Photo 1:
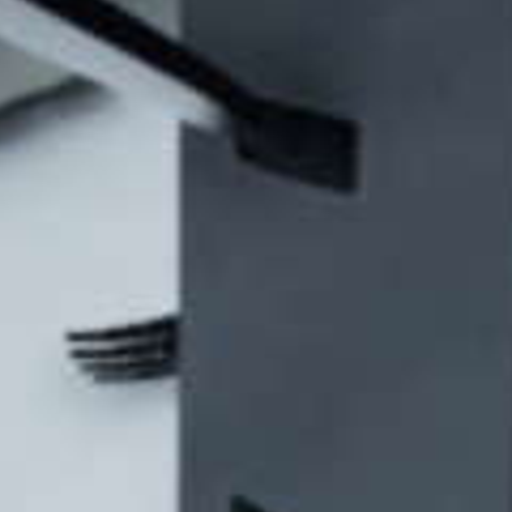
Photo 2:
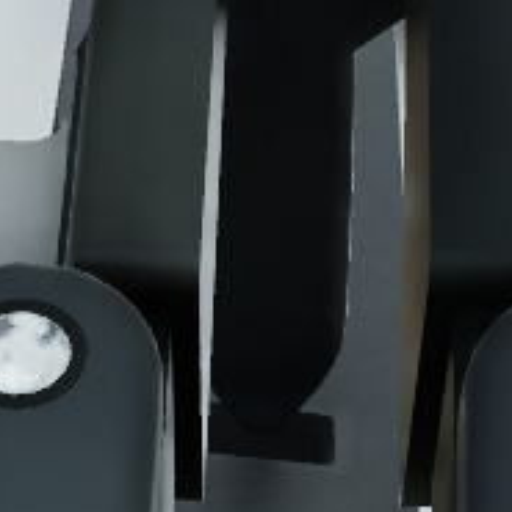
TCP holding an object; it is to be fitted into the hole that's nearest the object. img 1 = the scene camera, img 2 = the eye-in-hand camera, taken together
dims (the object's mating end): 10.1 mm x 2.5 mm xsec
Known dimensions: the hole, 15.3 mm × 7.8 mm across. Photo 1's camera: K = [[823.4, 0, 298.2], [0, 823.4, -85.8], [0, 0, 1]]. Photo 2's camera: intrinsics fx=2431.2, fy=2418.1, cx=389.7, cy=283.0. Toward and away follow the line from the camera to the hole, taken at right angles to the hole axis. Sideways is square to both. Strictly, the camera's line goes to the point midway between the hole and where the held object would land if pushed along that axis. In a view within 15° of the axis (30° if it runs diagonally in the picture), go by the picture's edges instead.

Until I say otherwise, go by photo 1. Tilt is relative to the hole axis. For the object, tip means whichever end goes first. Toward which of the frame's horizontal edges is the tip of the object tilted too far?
Toward the bottom edge

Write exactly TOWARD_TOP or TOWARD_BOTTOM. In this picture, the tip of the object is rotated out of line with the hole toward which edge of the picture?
TOWARD_BOTTOM

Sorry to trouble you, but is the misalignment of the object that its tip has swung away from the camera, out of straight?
Yes
